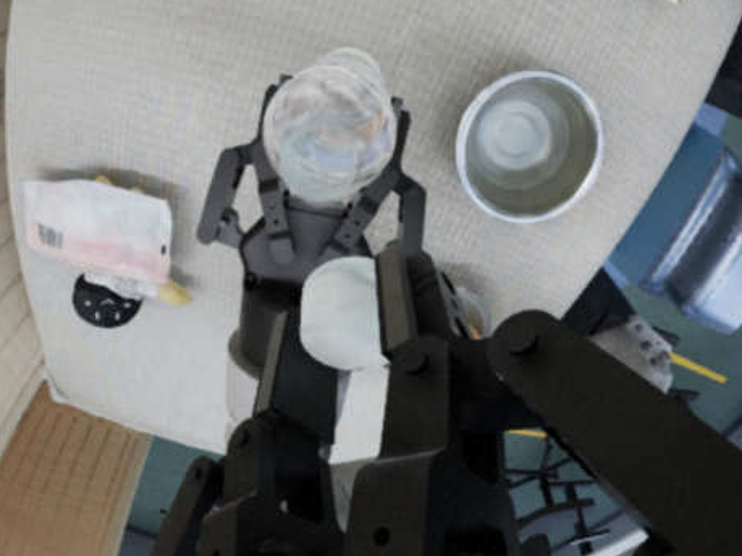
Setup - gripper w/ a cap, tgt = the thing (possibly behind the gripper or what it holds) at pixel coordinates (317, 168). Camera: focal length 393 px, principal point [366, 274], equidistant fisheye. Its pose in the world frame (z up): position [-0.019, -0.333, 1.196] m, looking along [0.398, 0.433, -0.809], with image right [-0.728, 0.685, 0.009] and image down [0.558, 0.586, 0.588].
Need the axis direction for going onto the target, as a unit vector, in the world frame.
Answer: [0.00, 0.00, -1.00]
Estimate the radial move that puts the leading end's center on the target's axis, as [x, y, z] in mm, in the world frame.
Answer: [-10.7, -28.9, 0.0]
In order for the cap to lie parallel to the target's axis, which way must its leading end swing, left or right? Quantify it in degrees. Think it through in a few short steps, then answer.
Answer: Leading end at [354, 297]
10 mm back along its center line: [355, 322]
If it were straight, that would be at [353, 320]
The difference has a component of 1.8 px right
At about 3.63 px/mm, that's 1.8 / 3.63 = 0.5 mm
Its tail end leans asin(0.5 / 10) = 3° that way, so its leading end points left
Answer: right, 3 deg
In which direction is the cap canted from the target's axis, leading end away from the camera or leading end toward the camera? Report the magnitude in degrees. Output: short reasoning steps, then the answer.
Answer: If it were straight, the cap would be seen about 39° from end-on
It's seen about 44° from end-on
Its tail end leans 44 - 39 = 5° away from the camera, so its leading end points toward the camera
Answer: toward, 5 deg
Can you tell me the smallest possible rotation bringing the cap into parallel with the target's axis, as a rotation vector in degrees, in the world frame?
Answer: [5, -2, 0]
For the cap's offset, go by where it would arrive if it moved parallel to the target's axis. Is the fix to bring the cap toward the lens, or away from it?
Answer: Toward the lens, 26.3 mm.
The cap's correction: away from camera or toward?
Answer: Toward the camera.
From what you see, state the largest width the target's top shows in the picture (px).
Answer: 77 px
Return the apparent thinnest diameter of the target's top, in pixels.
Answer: 71 px
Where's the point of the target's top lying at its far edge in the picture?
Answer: [314, 202]
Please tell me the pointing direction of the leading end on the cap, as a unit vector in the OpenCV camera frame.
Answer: [-0.05, -0.65, 0.76]
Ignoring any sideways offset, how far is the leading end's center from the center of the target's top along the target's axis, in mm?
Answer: 31.0 mm
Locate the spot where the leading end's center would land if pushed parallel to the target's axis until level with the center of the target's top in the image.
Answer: [355, 242]
